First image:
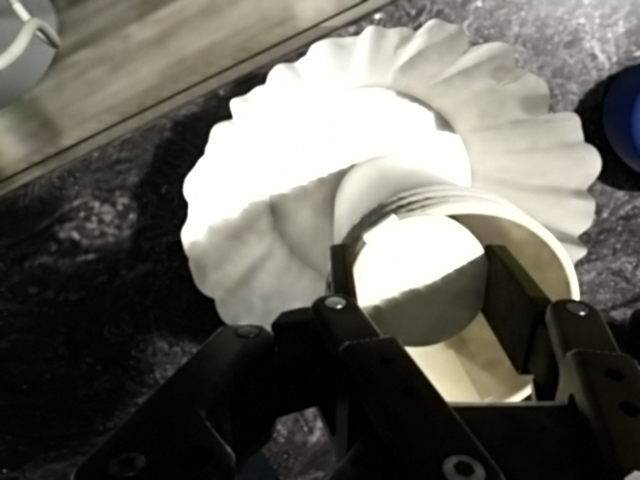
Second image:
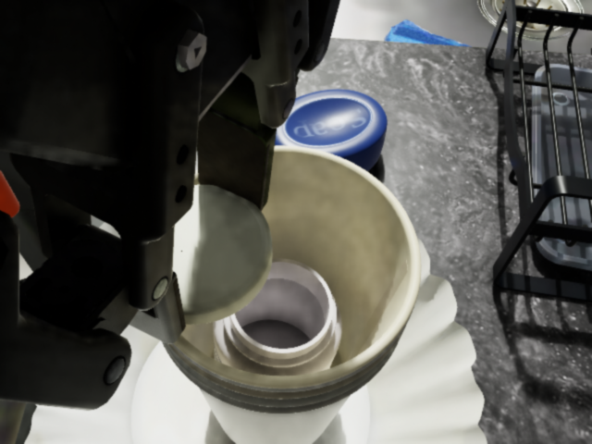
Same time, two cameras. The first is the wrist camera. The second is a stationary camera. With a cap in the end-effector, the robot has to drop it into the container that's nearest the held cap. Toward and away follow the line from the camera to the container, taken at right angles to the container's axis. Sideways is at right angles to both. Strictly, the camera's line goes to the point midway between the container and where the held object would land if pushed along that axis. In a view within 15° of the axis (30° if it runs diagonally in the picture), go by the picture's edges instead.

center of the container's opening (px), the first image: (456, 324)
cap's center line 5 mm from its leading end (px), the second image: (197, 248)
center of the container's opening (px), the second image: (283, 250)
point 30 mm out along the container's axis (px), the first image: (485, 376)
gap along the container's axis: 3.2 mm
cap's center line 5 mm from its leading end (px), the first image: (418, 282)
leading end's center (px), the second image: (199, 257)
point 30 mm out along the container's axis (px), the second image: (285, 191)
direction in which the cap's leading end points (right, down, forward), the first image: [-0.02, -0.32, 0.95]
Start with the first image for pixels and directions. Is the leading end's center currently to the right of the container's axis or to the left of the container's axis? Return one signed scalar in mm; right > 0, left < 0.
-4.3
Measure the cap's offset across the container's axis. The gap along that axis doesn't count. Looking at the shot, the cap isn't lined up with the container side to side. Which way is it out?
Left
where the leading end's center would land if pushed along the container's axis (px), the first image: (413, 272)
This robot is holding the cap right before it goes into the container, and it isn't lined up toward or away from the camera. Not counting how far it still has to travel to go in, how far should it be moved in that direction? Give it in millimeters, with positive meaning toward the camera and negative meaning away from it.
-25.0 mm
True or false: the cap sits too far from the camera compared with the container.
False
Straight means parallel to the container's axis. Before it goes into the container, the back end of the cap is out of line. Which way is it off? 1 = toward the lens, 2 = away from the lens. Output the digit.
1
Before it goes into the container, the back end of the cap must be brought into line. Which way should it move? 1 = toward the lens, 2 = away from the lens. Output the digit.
2
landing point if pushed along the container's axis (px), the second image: (200, 262)
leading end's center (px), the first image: (415, 276)
